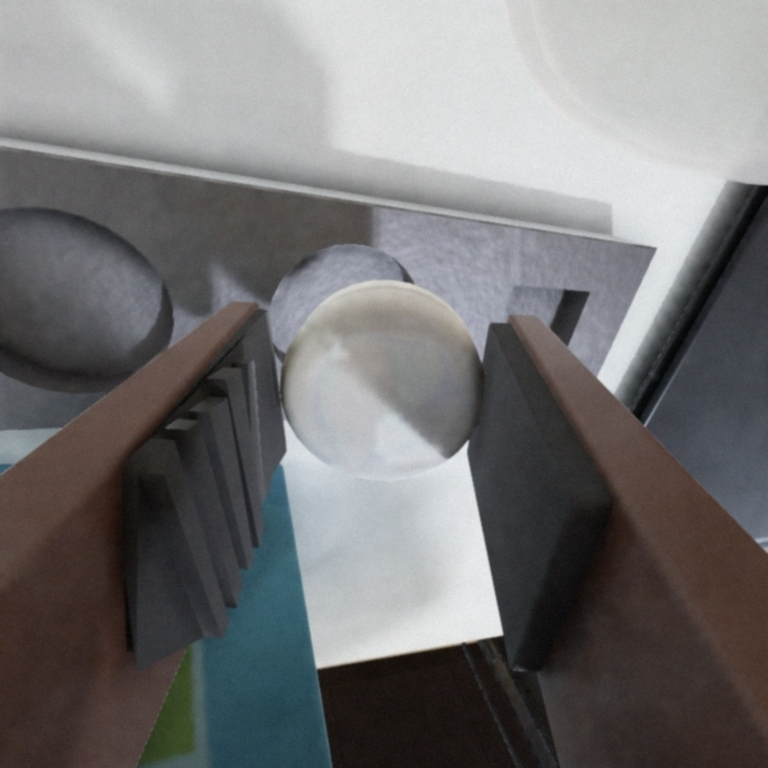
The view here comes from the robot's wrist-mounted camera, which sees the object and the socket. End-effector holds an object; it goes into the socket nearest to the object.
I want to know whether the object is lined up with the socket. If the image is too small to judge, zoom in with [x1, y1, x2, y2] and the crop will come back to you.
[190, 150, 570, 530]
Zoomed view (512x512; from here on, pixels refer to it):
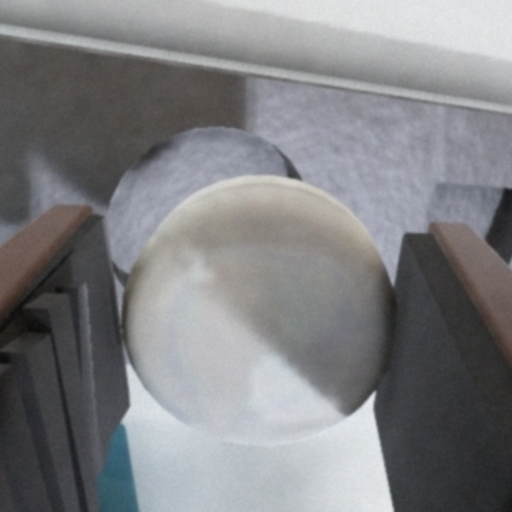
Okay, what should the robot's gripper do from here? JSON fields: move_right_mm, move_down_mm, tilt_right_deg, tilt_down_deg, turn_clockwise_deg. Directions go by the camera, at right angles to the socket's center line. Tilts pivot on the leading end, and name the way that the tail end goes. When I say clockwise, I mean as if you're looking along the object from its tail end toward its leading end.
{"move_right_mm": 0.4, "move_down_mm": 3.1, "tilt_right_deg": 20, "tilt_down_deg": 8, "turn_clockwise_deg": 0}
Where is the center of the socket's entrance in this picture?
[213, 234]
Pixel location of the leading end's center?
[261, 297]
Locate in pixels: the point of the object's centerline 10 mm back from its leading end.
[258, 330]
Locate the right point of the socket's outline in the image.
[310, 222]
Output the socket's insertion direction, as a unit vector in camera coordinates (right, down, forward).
[-0.31, -0.50, 0.81]
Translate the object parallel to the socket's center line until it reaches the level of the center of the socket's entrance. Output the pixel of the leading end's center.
[210, 218]
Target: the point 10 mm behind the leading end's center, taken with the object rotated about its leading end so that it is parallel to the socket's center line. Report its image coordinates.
[288, 337]
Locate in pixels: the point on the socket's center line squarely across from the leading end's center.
[264, 316]
